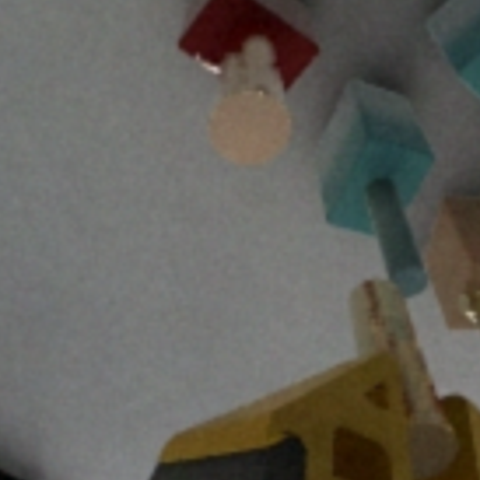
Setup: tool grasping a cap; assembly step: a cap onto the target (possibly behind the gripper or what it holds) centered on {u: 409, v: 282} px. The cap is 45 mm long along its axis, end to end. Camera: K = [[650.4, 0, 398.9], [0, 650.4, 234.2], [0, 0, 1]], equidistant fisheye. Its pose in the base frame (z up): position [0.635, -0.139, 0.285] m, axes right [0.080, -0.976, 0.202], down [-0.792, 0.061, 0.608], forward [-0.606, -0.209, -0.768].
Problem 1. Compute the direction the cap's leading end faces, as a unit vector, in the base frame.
[-0.14, -0.03, -0.99]

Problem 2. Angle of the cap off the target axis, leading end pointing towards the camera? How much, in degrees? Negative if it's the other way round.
-8

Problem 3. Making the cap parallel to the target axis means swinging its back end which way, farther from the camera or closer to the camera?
farther

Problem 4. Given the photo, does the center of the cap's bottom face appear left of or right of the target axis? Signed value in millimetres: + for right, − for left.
-8.6

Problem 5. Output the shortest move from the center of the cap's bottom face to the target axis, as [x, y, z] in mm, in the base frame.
[-0.2, -9.0, 0.0]

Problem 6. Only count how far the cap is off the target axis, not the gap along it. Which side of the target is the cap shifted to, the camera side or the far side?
The camera side, 2.6 mm.

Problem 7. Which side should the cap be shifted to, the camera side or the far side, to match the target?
The far side, 2.6 mm.

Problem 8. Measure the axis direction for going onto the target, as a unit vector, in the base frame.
[0.00, 0.00, -1.00]
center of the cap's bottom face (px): (375, 302)
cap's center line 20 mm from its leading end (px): (390, 360)
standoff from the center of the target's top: 5.6 mm
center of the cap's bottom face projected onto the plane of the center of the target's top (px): (371, 285)
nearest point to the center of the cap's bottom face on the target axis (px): (415, 299)
